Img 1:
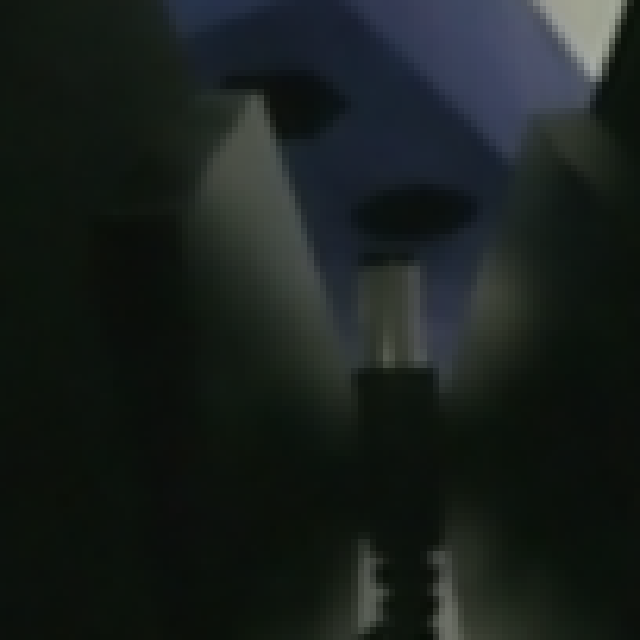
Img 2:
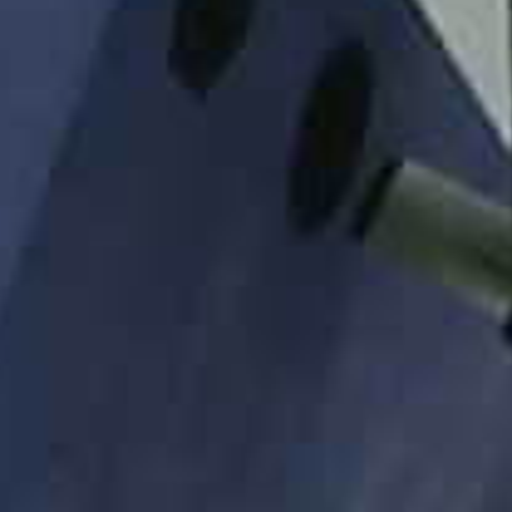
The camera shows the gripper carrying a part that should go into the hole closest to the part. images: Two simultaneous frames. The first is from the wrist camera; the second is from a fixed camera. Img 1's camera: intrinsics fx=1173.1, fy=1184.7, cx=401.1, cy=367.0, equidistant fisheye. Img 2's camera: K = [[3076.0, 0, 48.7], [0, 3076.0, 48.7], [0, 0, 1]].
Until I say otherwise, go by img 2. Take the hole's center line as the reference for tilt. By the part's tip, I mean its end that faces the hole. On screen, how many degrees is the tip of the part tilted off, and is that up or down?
12°, up

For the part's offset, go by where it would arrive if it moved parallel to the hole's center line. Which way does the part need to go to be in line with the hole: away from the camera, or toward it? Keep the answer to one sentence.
It needs to go away from the camera.

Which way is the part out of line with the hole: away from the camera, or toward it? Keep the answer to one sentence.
It is out of line toward the camera.

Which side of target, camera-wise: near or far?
Near.

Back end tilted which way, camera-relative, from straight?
Away from the camera.

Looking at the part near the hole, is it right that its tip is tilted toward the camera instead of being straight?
Yes

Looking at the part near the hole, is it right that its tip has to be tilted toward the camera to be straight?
No

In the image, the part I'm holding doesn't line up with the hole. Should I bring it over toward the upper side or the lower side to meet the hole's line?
upper
